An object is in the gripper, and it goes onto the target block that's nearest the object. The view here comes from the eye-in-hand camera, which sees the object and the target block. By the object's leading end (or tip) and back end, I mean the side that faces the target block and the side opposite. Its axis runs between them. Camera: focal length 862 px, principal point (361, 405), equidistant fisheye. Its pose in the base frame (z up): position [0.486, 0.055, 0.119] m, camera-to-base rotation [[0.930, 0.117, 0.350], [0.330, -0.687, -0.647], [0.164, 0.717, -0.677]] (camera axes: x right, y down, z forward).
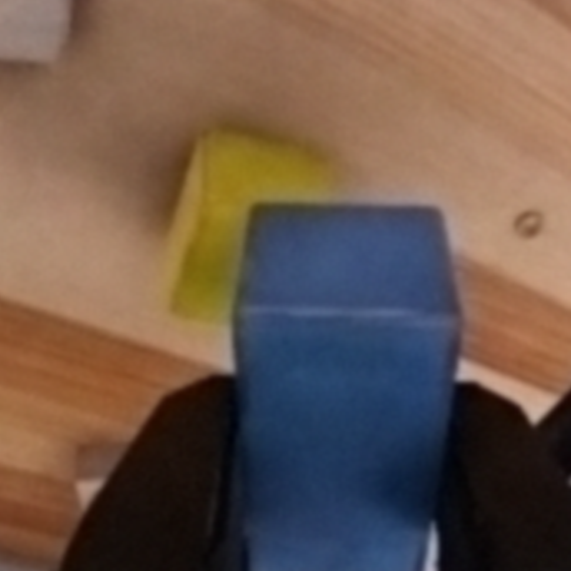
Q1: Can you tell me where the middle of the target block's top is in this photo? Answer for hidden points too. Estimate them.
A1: (254, 274)

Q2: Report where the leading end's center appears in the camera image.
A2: (340, 356)

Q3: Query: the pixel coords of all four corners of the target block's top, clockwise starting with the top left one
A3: (205, 195), (349, 228), (297, 342), (165, 318)

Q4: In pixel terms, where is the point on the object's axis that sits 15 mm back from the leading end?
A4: (341, 417)

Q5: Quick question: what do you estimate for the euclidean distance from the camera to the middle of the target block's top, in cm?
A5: 17.4 cm

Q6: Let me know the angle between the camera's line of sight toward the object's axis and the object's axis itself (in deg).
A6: 40

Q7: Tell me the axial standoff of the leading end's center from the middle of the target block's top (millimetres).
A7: 32.7

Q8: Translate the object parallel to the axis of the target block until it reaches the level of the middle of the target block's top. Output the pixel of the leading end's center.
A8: (316, 244)

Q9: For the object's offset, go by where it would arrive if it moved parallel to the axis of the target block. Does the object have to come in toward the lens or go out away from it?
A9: out

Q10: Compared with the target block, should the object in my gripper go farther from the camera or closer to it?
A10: It should go farther from the camera.

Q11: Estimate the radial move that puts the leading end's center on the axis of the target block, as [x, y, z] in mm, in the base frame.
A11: [-10.0, -9.5, 0.0]

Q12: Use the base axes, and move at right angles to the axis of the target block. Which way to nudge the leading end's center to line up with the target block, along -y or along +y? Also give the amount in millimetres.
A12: 9.5 mm -y

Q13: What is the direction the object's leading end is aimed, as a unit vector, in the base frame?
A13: [0.15, -0.02, -0.99]

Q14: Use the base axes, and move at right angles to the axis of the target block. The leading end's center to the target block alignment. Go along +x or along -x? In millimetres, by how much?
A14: 10.0 mm -x

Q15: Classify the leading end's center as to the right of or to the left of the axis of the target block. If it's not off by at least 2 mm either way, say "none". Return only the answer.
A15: right

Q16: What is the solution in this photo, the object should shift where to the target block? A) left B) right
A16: A

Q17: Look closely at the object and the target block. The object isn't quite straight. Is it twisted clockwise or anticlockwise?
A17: anticlockwise

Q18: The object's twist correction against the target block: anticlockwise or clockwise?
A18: The twist correction is clockwise.

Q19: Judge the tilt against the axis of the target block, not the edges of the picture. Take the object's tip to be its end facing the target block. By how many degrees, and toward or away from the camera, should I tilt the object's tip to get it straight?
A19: 4 degrees, toward the camera.

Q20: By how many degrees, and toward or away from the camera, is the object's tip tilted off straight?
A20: 4 degrees, away from the camera.

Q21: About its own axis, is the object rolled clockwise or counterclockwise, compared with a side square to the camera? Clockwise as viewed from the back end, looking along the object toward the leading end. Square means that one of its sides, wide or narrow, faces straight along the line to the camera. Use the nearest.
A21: clockwise

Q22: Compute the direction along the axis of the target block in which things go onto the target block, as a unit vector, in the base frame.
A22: [0.00, 0.00, -1.00]

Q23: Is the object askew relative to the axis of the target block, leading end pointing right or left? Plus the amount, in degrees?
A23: 8° right
